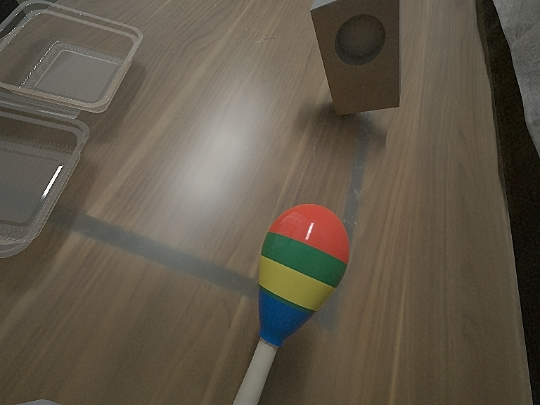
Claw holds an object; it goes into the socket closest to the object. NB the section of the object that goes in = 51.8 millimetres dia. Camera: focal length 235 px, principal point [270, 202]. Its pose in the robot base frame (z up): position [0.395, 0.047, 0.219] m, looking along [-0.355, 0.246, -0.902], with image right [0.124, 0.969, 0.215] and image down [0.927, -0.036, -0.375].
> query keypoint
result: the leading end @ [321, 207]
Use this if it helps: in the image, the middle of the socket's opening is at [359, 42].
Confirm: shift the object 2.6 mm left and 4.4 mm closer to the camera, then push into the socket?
No. That move goes the wrong way. Swing the object's back end 7.4° right and 11.8° closer to the camera, pivoting on its leading end. Shift the object 2.6 mm left and 4.4 mm farther from the camera. Then guide it straight in.
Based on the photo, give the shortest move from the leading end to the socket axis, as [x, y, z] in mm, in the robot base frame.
[-0.5, -1.1, -5.0]
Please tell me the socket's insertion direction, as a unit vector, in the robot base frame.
[-0.90, 0.43, 0.00]
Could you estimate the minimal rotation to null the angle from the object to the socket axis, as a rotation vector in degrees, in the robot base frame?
[-6, -12, 4]
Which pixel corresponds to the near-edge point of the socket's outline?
[365, 14]
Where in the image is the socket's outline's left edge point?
[334, 39]
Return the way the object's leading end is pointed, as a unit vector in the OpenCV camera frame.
[0.40, -0.89, 0.21]
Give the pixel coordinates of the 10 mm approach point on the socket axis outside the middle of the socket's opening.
[357, 47]
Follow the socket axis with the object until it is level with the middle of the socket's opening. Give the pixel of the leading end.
[362, 38]
